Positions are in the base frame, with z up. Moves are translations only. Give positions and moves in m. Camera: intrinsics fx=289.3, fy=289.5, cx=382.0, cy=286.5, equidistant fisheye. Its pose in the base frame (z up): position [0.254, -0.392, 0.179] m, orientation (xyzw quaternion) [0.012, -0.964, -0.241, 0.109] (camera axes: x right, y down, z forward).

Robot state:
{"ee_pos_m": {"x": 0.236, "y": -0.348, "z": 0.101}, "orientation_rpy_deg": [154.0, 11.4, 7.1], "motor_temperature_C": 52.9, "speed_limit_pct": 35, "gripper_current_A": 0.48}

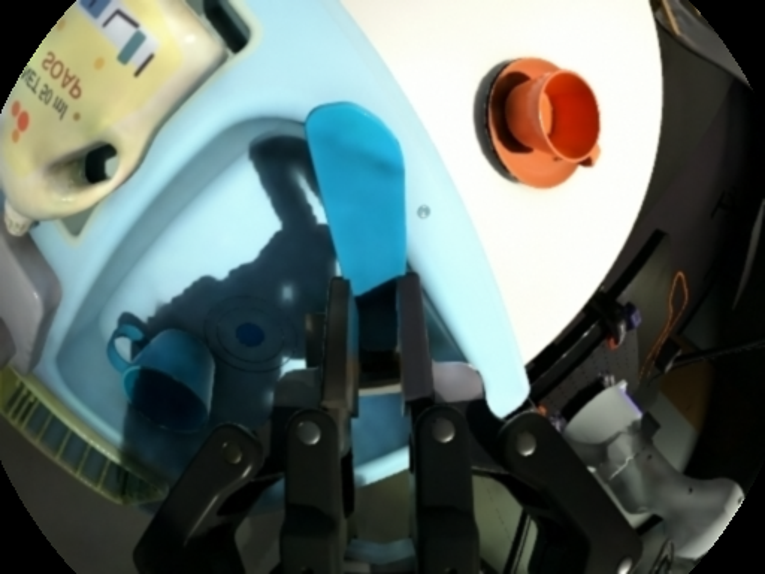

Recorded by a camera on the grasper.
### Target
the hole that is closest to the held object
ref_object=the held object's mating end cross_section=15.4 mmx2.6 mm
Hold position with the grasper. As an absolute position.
{"x": 0.236, "y": -0.348, "z": 0.101}
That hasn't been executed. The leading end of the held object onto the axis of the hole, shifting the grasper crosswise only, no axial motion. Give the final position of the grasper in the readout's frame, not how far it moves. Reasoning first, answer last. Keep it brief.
Now at {"x": 0.236, "y": -0.348, "z": 0.101}
Move by {"x": 0.001, "y": 0.004, "z": 0.007}
x: 0.236 + 0.001 = 0.237
y: -0.348 + 0.004 = -0.344
z: 0.101 + 0.007 = 0.108
=> {"x": 0.237, "y": -0.344, "z": 0.108}
